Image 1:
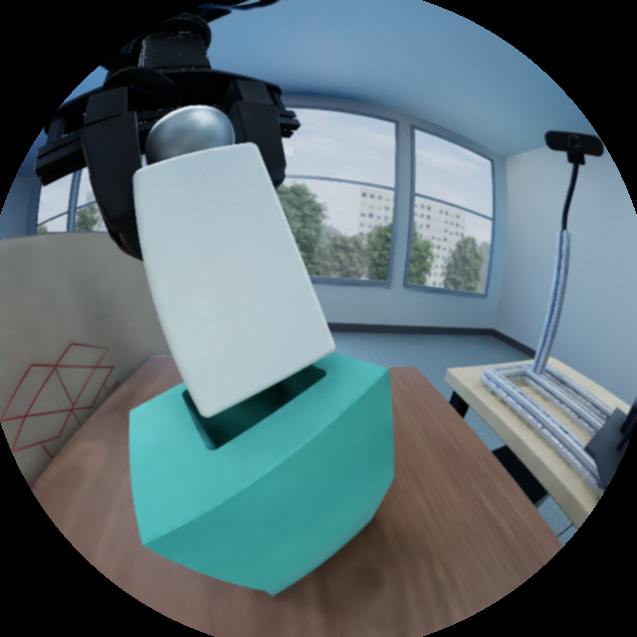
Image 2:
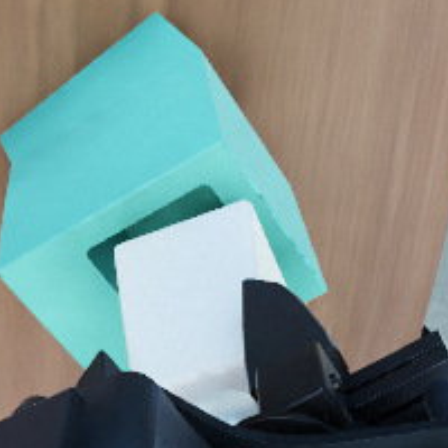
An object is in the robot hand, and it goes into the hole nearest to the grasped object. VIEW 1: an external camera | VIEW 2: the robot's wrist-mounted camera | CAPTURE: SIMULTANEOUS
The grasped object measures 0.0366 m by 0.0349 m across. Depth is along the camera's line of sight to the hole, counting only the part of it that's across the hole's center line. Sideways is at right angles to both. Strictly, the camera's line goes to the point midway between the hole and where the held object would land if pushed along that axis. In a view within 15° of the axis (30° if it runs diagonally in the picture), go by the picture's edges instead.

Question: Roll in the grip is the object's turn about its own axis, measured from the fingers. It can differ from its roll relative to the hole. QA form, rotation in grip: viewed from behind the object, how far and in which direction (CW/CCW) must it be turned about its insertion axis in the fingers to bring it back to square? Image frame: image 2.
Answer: 9° CCW
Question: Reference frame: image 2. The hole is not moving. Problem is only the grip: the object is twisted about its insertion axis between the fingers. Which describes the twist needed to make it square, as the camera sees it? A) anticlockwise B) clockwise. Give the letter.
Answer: A
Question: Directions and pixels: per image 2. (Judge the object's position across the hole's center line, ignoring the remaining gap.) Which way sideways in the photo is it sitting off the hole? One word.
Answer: right
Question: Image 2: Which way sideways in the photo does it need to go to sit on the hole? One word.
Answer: left
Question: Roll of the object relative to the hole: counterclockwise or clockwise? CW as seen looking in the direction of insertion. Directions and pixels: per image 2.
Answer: clockwise
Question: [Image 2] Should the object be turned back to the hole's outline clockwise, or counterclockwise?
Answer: counterclockwise
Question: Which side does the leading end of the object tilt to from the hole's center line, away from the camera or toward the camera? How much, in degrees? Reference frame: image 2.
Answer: away, 1°
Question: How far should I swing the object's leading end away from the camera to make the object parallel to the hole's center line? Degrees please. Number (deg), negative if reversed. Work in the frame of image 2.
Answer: -1
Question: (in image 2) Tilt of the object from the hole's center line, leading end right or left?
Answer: right
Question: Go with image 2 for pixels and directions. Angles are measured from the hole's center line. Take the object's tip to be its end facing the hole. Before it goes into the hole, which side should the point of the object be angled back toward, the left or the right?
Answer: It should be angled back toward the left.
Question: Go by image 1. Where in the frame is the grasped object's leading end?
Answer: (254, 361)
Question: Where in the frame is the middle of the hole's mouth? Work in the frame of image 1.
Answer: (244, 386)
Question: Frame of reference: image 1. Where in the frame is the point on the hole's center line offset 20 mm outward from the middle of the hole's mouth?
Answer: (219, 325)
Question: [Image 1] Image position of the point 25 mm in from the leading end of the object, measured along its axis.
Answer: (222, 279)
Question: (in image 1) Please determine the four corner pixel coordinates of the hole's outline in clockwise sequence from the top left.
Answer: (180, 392), (266, 346), (330, 372), (209, 453)
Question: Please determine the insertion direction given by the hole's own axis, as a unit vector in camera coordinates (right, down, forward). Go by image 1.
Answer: [0.22, 0.92, 0.33]
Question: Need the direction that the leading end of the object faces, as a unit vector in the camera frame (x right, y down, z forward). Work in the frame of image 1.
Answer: [0.26, 0.91, 0.33]
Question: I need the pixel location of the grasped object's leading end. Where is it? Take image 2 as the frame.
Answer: (204, 273)
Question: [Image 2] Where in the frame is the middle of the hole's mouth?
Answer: (181, 265)
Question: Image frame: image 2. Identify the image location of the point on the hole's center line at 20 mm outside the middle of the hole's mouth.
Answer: (188, 311)
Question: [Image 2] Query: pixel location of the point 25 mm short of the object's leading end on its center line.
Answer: (211, 333)
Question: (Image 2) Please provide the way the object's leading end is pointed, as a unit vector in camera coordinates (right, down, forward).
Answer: [-0.10, -0.41, 0.91]
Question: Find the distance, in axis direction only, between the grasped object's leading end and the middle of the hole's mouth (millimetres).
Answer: 6.2 mm
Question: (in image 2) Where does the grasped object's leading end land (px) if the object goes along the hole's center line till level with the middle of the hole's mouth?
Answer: (202, 260)
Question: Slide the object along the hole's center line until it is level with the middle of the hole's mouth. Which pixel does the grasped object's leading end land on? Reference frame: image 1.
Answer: (261, 379)
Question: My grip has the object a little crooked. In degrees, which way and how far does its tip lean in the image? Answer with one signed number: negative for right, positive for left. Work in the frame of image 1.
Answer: -2°
